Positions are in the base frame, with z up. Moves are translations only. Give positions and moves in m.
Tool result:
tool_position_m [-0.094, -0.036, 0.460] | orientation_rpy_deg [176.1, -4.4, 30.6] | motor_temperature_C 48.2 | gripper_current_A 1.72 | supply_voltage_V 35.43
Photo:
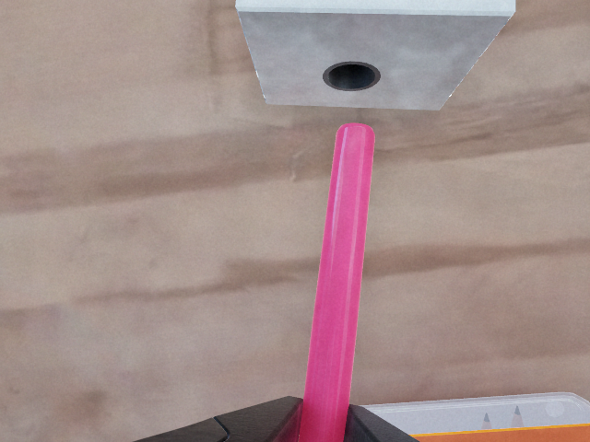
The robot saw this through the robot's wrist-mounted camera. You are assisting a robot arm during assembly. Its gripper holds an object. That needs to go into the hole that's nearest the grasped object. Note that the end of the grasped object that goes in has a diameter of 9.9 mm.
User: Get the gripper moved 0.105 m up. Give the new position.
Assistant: [-0.094, -0.036, 0.565]
